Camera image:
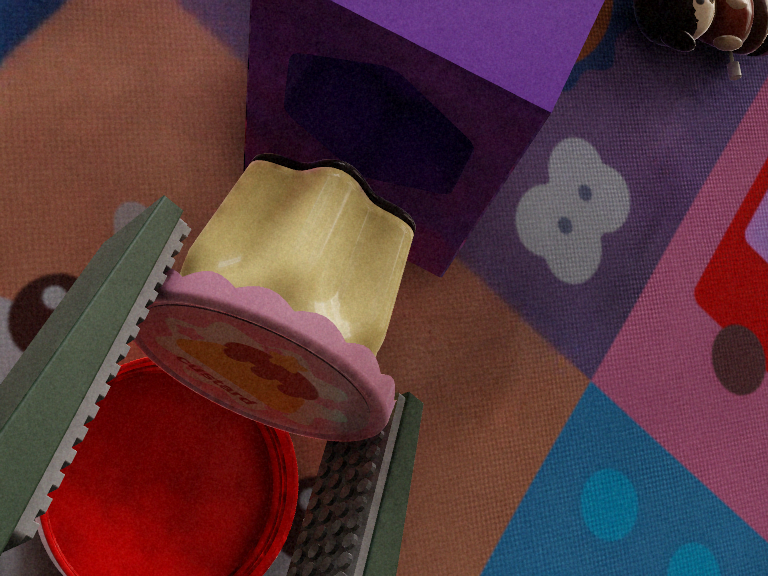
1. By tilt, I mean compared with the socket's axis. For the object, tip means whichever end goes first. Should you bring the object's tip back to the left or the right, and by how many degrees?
The right, 3°

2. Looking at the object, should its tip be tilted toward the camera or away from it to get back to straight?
toward
